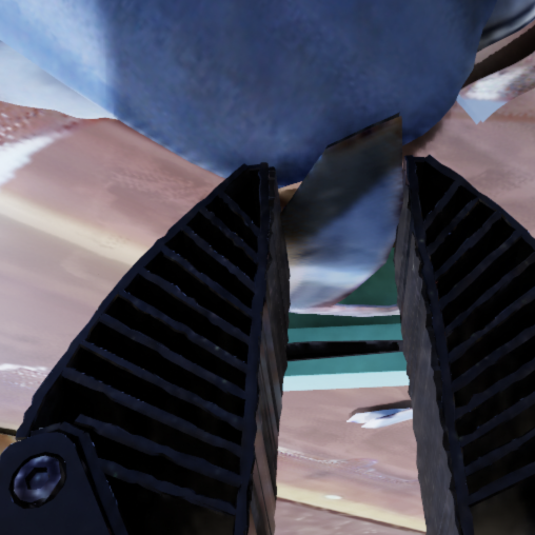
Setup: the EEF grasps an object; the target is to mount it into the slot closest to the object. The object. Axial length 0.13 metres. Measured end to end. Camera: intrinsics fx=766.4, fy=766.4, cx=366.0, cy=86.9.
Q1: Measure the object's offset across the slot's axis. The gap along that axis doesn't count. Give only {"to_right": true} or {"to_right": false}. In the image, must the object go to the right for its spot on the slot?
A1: {"to_right": false}

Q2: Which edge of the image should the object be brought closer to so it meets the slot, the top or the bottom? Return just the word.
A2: bottom

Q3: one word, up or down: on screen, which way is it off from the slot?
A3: up

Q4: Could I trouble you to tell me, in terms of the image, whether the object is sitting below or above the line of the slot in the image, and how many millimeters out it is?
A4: Above, 9.0 mm
